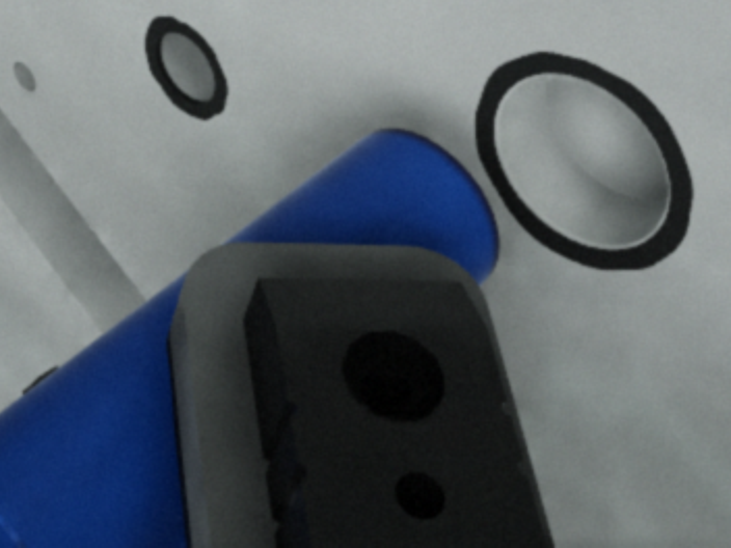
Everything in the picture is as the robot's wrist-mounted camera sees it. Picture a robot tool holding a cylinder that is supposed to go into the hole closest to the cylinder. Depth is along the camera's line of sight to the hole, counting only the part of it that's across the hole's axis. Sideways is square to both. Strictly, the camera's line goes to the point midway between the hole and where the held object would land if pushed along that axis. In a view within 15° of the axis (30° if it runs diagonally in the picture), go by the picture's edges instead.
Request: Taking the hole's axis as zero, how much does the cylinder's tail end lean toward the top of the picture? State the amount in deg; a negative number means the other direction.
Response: +0.3
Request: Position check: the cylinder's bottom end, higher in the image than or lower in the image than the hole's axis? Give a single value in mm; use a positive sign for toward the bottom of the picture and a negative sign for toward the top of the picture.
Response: -5.8
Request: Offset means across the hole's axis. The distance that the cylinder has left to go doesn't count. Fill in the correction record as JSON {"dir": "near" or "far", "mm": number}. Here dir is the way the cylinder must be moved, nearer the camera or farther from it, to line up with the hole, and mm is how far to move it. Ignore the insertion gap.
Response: {"dir": "near", "mm": 5.4}
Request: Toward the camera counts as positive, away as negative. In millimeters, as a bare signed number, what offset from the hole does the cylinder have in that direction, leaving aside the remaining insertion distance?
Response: -5.4
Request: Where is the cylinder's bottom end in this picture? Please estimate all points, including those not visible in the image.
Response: (424, 207)
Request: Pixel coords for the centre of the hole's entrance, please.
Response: (578, 163)
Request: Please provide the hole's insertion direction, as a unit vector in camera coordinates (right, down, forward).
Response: [0.68, -0.44, 0.59]
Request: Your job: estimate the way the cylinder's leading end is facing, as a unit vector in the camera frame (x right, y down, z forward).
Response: [0.68, -0.44, 0.59]
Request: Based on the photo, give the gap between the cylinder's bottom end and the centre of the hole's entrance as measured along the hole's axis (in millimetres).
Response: 11.7 mm
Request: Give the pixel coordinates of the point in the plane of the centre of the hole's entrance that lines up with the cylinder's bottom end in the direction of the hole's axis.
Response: (501, 142)
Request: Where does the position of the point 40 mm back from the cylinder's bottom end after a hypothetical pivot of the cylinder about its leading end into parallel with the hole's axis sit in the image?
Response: (86, 492)
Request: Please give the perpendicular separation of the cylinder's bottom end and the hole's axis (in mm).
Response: 7.9 mm
